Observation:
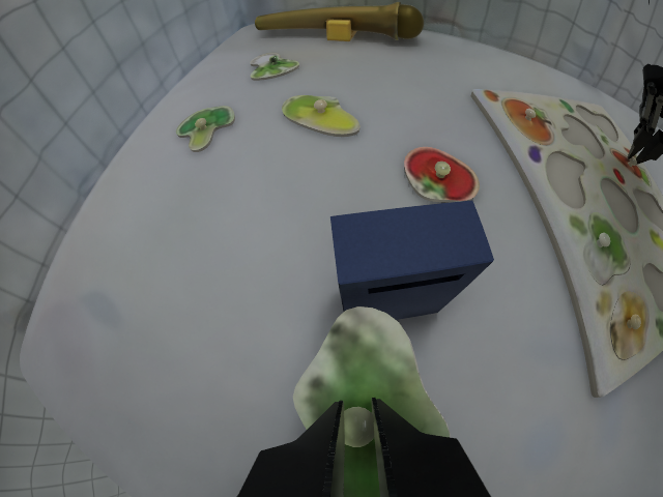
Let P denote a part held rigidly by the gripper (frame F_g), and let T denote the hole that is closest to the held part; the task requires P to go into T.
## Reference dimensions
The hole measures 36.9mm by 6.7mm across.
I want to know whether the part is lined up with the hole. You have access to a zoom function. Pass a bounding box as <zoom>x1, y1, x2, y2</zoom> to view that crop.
<zoom>200, 157, 540, 497</zoom>
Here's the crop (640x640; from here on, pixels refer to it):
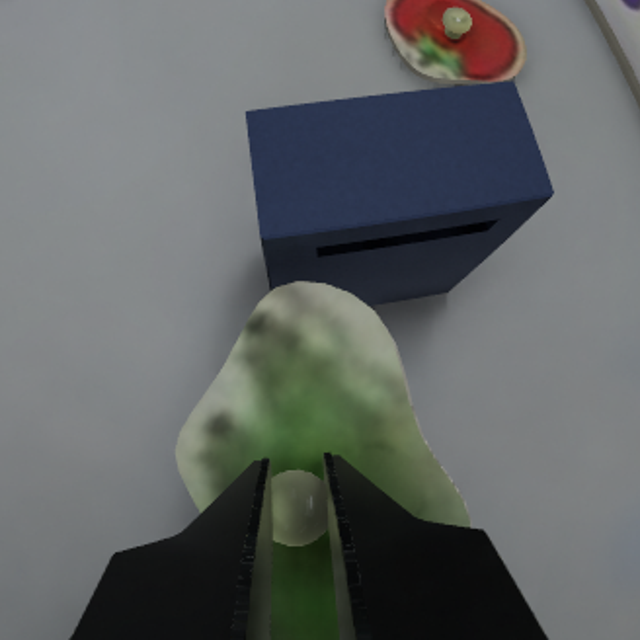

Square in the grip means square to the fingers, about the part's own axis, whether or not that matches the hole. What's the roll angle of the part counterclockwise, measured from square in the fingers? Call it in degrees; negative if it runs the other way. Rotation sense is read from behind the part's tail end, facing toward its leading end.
+25

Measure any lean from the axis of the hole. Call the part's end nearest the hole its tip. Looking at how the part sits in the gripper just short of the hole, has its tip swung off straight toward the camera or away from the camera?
Its tip has swung 12° away from the camera.

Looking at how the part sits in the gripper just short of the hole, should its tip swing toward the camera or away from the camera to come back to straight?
Its tip should swing 12° toward the camera.

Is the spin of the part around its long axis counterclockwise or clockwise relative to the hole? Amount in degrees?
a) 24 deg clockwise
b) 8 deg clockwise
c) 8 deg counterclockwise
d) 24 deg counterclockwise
d

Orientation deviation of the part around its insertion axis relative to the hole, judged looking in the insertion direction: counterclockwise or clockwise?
counterclockwise

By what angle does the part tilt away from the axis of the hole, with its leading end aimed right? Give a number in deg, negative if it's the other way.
-2

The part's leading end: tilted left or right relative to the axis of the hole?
Left
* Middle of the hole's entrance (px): [409, 239]
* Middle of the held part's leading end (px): [290, 287]
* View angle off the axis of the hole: 74 deg
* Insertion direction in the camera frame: [-0.10, -0.89, 0.44]
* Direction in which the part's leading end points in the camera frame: [-0.09, -0.78, 0.62]
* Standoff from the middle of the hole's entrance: 6.5 mm
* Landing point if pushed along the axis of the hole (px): [286, 254]
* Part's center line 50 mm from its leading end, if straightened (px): [323, 556]
